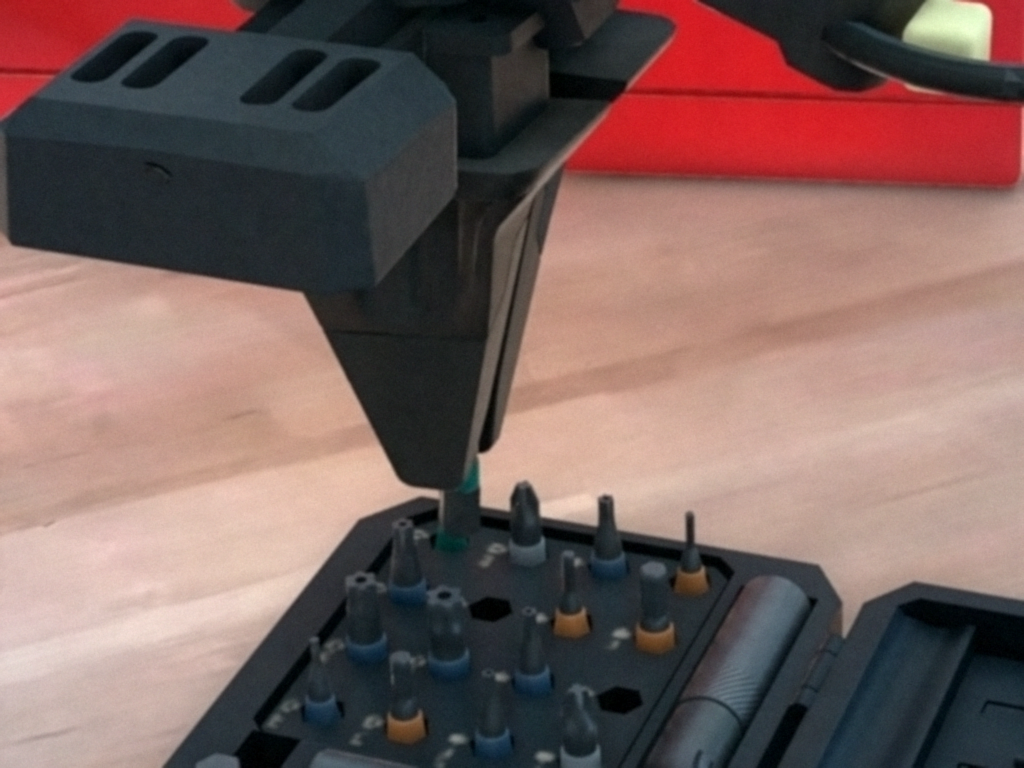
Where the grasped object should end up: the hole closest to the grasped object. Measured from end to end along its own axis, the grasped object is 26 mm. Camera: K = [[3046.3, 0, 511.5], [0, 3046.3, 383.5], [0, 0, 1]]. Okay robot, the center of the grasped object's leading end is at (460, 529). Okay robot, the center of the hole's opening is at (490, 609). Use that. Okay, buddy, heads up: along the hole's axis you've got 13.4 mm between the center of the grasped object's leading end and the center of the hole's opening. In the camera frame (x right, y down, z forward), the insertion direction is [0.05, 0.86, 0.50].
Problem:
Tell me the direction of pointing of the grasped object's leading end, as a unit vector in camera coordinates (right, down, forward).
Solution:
[-0.02, 0.86, 0.51]
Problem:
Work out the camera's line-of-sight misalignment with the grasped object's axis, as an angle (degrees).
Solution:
57
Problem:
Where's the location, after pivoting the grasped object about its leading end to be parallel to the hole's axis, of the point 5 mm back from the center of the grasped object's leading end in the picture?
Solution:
(458, 504)
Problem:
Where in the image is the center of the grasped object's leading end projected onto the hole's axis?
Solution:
(486, 543)
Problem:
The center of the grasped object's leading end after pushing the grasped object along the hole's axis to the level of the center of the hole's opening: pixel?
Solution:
(464, 595)
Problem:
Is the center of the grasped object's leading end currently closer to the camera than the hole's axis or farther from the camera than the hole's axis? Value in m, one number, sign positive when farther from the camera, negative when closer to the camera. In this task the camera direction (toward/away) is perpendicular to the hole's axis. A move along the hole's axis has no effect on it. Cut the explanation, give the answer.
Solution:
0.0048
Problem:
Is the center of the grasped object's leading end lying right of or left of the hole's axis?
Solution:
Left
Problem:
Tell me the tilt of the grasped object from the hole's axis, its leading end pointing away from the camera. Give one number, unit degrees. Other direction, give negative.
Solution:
1
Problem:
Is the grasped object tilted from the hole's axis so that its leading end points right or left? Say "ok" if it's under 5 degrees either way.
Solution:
ok
